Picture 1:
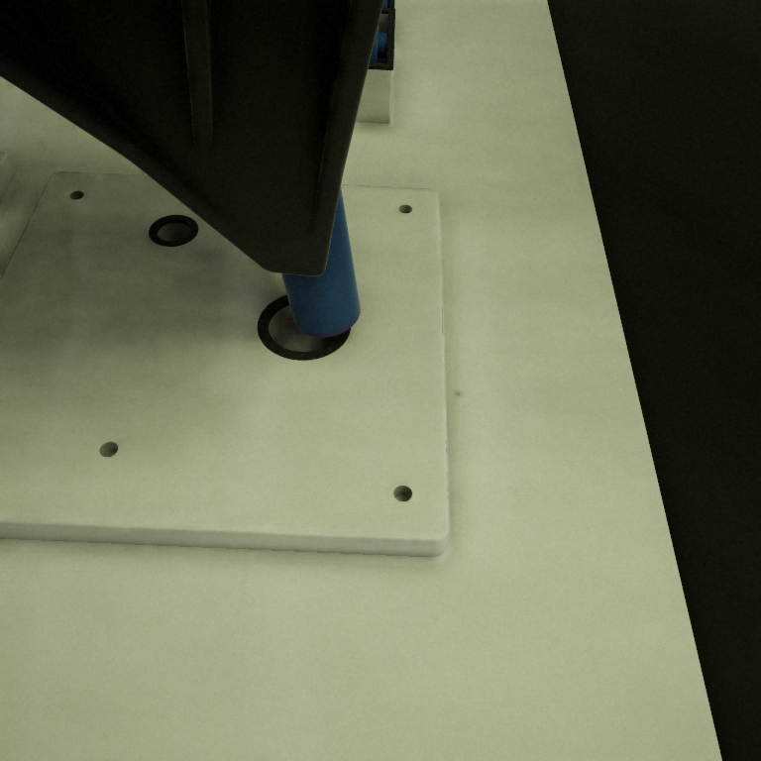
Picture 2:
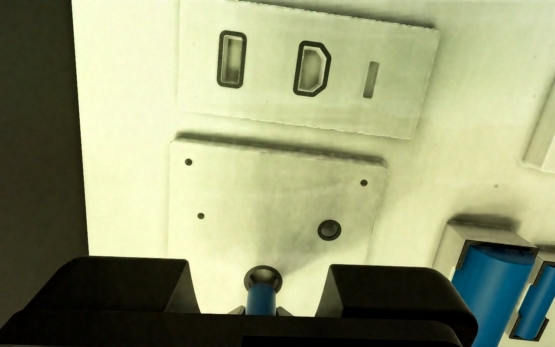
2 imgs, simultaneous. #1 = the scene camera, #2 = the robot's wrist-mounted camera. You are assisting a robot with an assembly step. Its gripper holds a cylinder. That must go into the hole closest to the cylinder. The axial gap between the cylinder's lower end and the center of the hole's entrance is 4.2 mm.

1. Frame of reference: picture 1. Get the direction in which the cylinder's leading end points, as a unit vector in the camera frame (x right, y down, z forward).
[0.10, 0.63, 0.77]

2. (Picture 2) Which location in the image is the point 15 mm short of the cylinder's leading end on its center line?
[260, 311]

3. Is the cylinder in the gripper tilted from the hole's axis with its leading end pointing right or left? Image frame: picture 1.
Right

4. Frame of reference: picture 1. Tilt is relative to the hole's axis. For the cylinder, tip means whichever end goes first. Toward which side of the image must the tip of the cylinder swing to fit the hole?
Left

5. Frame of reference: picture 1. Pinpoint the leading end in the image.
[327, 313]

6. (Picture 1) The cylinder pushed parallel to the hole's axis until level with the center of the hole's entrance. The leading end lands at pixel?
[327, 326]

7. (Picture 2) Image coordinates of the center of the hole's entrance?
[263, 282]

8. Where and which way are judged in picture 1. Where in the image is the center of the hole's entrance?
[304, 324]

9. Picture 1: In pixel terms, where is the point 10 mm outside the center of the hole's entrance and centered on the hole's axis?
[302, 294]

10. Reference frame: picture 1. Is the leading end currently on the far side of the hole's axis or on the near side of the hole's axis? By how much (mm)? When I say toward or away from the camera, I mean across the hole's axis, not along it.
Near side, 0.6 mm

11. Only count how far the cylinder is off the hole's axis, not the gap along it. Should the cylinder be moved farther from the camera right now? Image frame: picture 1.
Yes

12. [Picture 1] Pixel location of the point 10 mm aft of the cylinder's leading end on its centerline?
[320, 282]

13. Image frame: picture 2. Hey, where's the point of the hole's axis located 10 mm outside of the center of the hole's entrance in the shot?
[262, 293]

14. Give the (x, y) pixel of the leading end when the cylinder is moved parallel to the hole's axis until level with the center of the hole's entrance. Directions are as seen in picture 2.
[262, 289]

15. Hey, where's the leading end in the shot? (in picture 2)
[261, 294]
